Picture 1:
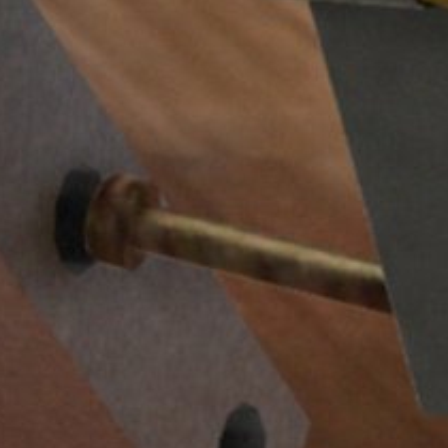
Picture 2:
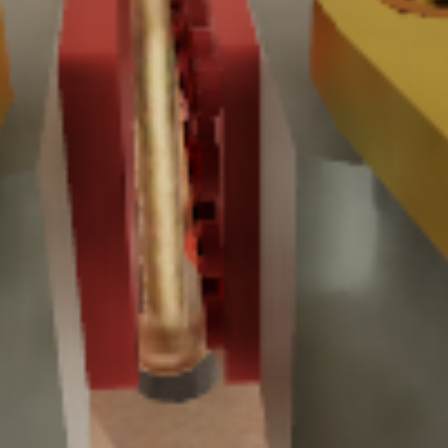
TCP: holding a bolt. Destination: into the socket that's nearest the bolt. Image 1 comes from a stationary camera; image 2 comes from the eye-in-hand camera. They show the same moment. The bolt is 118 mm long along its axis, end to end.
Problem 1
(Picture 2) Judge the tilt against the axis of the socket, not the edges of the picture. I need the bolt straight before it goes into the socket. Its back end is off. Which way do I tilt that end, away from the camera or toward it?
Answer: Toward the camera.
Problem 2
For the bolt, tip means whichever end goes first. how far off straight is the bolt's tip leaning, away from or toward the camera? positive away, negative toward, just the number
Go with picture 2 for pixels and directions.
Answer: -11.2°
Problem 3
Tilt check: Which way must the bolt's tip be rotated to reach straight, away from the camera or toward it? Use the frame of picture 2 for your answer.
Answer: The tip must be rotated 11.2° away from the camera.
